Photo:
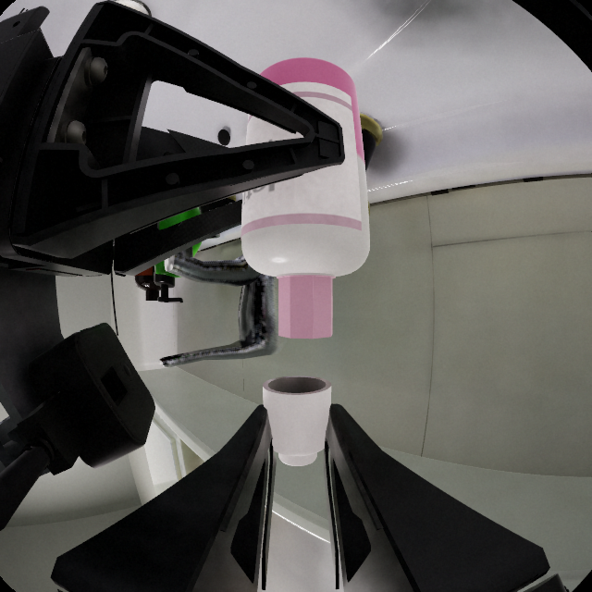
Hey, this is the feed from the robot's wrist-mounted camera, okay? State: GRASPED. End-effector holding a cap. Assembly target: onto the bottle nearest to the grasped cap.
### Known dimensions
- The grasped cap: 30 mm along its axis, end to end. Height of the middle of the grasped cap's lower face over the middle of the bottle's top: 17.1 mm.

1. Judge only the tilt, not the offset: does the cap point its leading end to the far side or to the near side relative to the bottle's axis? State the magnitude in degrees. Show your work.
Leading end at (296, 384)
20 mm back along its center line: (297, 435)
If it were straight, that would be at (297, 435)
The difference has a component of 0.3 px to the near side
At about 1.22 px/mm, that's 0.3 / 1.22 = 0.2 mm
Its back end leans asin(0.2 / 20) = 1° that way, so its leading end points to the far side
=> far side, 1°
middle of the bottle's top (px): (306, 335)
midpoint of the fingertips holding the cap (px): (297, 419)
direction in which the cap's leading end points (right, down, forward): [-0.01, -1.00, 0.03]
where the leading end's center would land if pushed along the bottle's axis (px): (296, 335)
